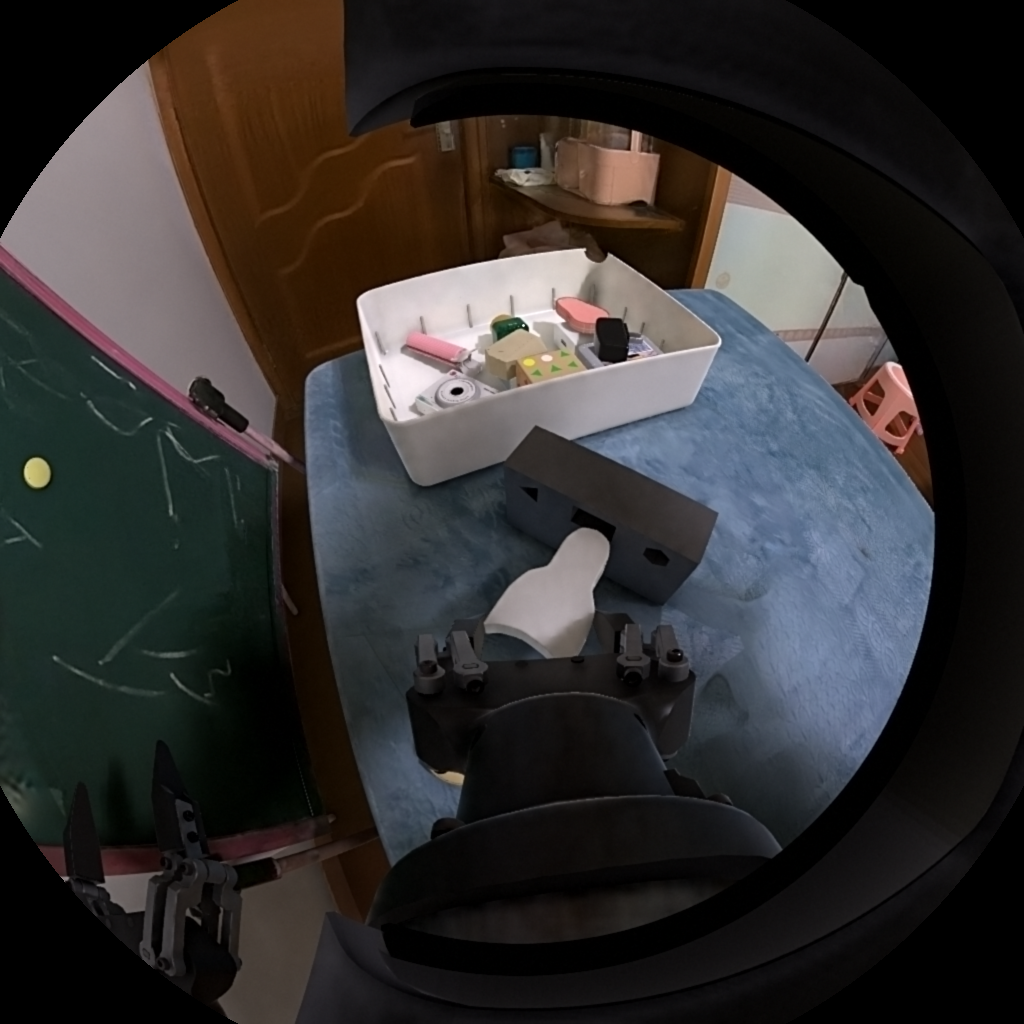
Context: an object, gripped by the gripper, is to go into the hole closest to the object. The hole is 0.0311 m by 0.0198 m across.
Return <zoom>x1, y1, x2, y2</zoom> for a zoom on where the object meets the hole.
<zoom>470, 460, 700, 690</zoom>
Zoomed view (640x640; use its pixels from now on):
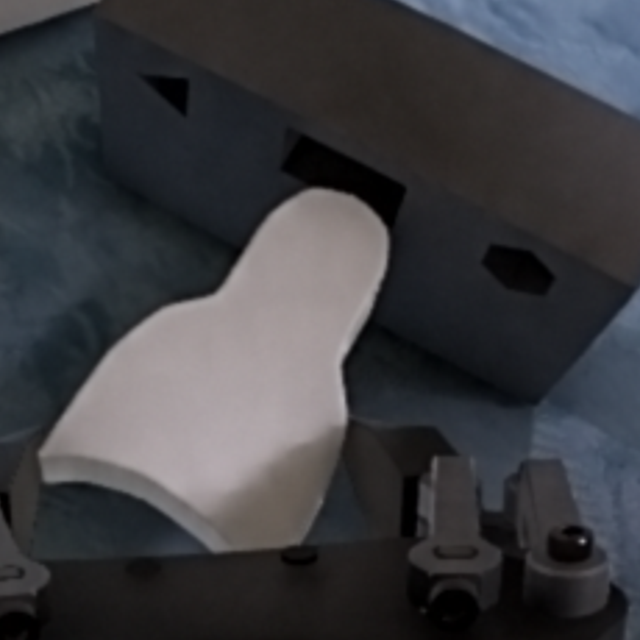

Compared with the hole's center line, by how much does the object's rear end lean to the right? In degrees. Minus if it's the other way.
-1

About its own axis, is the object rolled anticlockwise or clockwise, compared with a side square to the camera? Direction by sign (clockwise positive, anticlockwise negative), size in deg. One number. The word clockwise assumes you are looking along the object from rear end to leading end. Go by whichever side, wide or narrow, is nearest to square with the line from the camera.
-9

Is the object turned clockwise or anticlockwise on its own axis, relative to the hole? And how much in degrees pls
Anticlockwise, 1°

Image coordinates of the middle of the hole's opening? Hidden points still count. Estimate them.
(340, 177)

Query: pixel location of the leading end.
(350, 215)

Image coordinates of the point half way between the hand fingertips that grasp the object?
(192, 433)

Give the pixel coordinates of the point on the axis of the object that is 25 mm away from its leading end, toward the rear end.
(298, 298)

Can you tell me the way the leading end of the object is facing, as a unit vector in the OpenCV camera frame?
[0.55, -0.70, 0.45]

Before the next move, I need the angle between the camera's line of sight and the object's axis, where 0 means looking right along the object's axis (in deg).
60°

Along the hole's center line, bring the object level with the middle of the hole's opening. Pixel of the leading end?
(361, 196)
